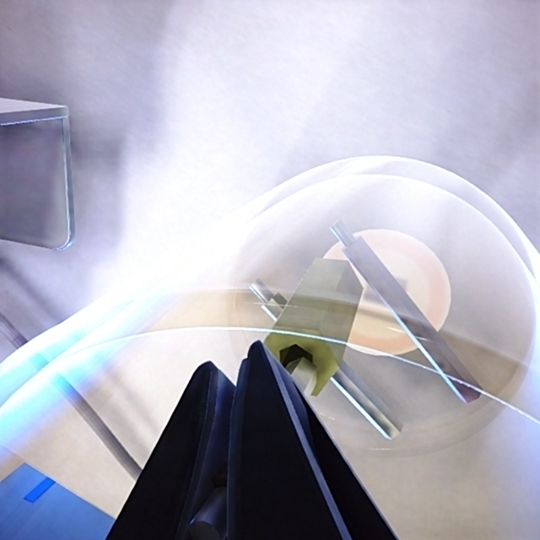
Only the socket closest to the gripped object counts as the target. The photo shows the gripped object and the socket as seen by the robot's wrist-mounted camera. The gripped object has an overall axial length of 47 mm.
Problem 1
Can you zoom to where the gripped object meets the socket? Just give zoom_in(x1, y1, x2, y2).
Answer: zoom_in(250, 340, 350, 440)
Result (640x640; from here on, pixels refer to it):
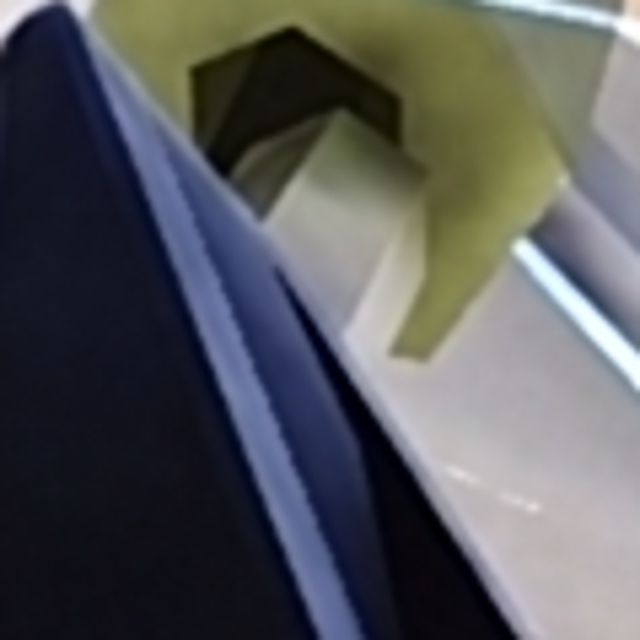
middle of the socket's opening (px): x=295, y=139
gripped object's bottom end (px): x=337, y=210
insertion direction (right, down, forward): [0.28, -0.34, 0.90]
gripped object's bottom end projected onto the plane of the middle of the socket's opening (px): x=347, y=186
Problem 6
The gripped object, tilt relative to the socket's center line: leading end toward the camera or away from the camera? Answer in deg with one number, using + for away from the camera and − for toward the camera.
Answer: 15
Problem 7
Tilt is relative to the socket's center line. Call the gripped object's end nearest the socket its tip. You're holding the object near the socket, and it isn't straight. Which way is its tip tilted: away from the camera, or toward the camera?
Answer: away
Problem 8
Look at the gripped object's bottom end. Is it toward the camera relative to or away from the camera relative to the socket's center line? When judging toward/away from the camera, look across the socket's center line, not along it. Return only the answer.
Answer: away
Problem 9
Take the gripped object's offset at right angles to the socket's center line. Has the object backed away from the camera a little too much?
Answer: Yes
